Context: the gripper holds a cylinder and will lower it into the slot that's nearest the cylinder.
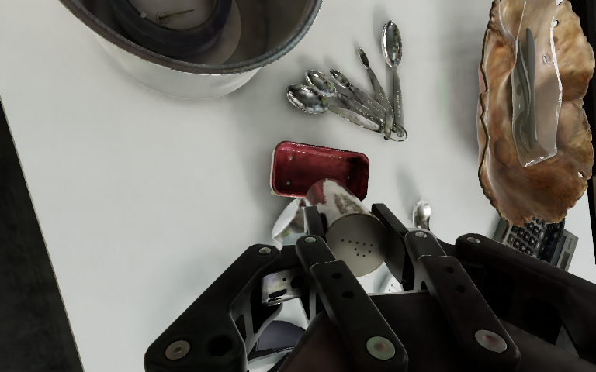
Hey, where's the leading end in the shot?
(327, 200)
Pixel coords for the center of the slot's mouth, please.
(324, 173)
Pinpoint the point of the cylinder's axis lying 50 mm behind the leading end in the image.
(342, 223)
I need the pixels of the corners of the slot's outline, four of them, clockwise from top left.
(277, 141), (369, 155), (365, 201), (273, 193)
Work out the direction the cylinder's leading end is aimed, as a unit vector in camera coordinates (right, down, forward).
[-0.07, -0.22, 0.97]
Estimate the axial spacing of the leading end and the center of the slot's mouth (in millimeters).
49 mm
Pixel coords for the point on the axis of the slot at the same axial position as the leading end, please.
(355, 171)
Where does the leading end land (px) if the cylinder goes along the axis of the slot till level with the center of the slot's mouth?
(300, 197)
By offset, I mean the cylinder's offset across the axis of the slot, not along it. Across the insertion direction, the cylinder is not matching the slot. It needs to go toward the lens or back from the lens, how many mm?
Back from the lens, 23 mm.
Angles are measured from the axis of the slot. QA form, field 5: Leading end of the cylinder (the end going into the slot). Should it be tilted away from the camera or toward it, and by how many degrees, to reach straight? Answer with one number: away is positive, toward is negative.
-19°
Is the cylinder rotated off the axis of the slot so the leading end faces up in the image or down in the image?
Up
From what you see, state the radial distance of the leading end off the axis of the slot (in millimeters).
32 mm
